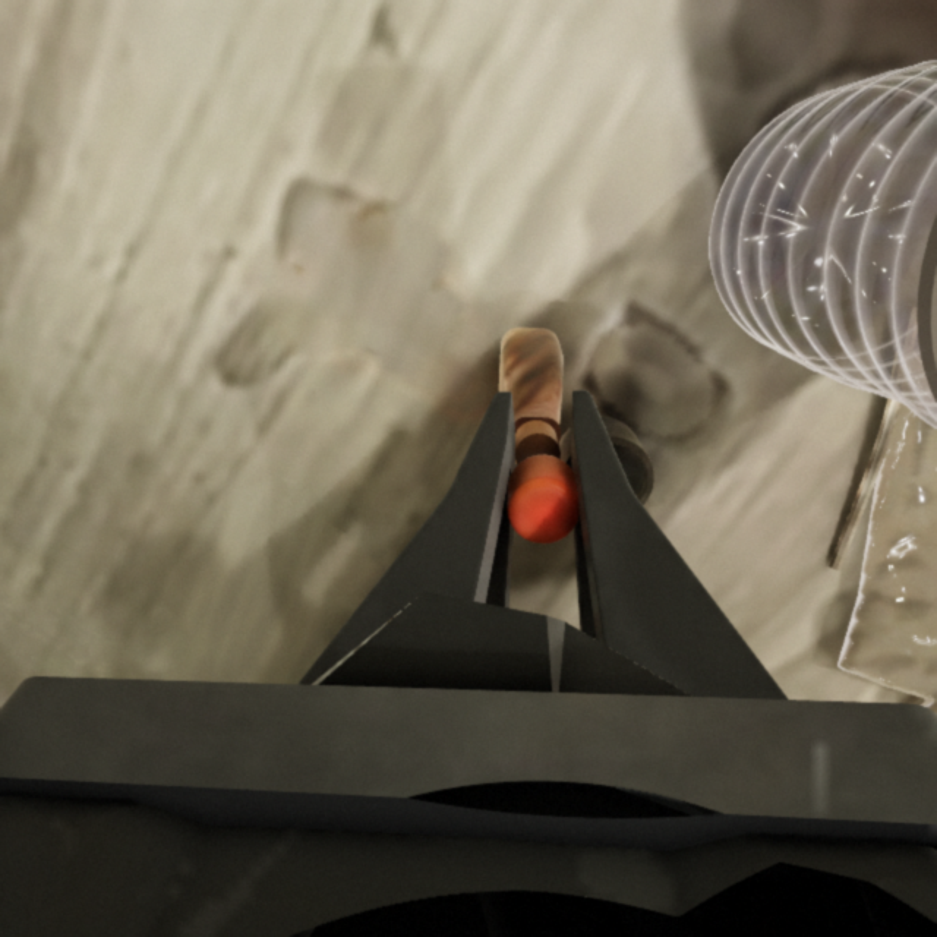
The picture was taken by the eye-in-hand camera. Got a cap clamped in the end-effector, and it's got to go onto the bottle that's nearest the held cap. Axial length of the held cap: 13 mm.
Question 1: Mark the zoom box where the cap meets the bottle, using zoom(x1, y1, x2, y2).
zoom(480, 420, 630, 570)
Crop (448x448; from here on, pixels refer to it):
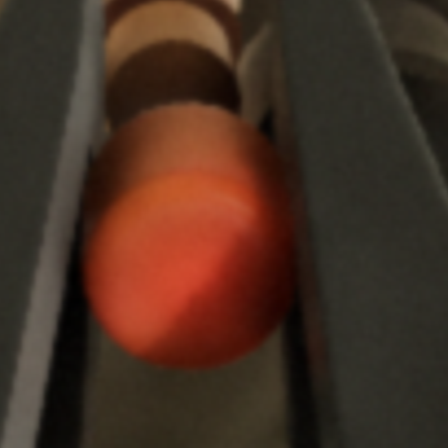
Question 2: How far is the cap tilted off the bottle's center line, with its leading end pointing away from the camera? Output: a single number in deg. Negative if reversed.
2.0
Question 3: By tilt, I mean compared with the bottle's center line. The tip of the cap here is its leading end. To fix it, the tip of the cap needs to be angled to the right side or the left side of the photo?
It needs to be angled to the left side.
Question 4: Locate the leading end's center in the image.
[187, 195]
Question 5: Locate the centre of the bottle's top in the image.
[173, 104]
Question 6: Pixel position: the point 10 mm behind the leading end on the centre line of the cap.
[188, 257]
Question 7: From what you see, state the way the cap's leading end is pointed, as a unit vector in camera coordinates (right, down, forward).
[0.09, -0.32, 0.94]
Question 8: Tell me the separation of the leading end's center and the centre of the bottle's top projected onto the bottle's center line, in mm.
17 mm
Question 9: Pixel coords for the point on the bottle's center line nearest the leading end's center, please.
[188, 195]
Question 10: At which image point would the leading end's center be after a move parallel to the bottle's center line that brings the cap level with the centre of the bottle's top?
[172, 104]
